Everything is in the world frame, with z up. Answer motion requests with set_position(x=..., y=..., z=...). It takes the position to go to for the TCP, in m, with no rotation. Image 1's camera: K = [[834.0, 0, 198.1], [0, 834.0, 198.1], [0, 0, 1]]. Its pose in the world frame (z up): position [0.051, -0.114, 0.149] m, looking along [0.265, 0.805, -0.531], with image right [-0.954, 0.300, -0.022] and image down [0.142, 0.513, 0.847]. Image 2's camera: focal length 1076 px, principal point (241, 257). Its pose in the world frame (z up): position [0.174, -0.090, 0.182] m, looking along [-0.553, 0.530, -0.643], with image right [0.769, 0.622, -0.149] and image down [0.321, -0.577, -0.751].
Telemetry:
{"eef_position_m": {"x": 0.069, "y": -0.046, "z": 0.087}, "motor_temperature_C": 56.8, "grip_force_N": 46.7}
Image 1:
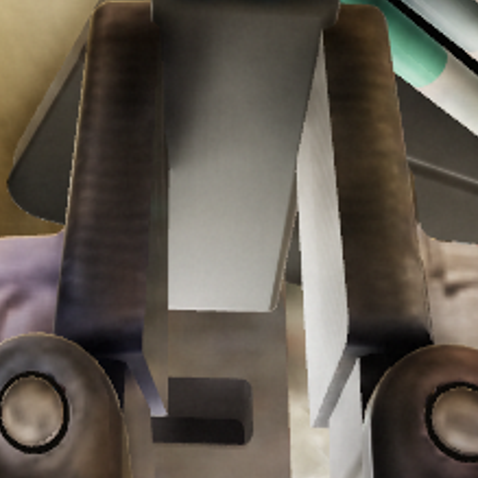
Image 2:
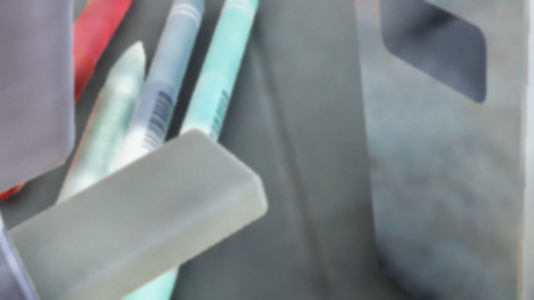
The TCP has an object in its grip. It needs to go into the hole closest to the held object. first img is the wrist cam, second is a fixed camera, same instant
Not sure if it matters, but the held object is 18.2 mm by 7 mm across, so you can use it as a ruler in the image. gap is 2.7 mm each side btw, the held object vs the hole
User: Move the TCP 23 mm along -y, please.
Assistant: set_position(x=0.069, y=-0.069, z=0.087)

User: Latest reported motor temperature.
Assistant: 56.8 C
